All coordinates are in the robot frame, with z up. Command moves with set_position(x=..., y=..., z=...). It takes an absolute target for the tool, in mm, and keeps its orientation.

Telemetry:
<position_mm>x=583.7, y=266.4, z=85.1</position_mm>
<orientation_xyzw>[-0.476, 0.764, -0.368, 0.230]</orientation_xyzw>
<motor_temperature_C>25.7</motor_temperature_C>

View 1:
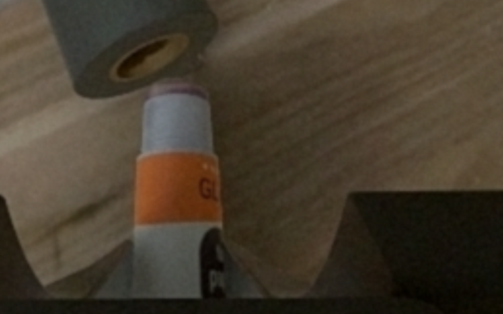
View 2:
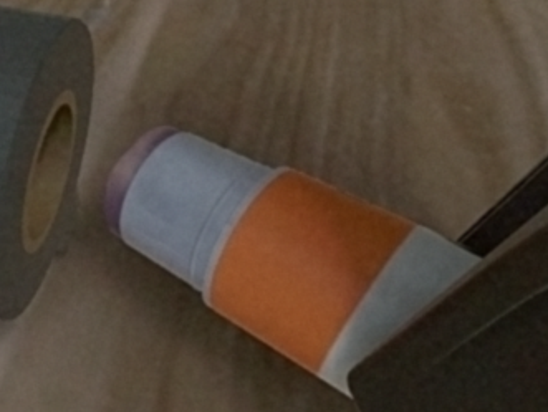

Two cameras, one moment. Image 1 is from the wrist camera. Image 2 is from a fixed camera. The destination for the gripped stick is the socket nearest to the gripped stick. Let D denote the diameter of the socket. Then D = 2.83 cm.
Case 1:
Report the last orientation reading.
[-0.476, 0.764, -0.368, 0.230]

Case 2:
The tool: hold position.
set_position(x=583.7, y=266.4, z=85.1)
